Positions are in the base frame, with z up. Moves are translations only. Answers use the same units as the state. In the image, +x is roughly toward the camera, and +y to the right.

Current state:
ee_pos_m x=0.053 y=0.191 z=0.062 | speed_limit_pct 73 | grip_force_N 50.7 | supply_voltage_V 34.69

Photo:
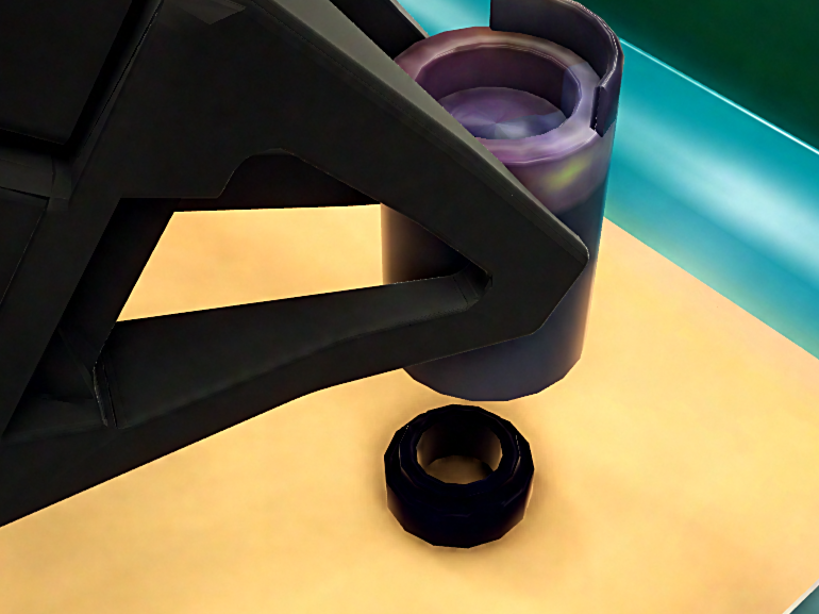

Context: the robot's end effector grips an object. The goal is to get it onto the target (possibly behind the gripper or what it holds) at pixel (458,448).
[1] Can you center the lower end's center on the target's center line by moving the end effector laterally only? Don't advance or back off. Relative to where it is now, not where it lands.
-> x=0.002 y=-0.003 z=0.000
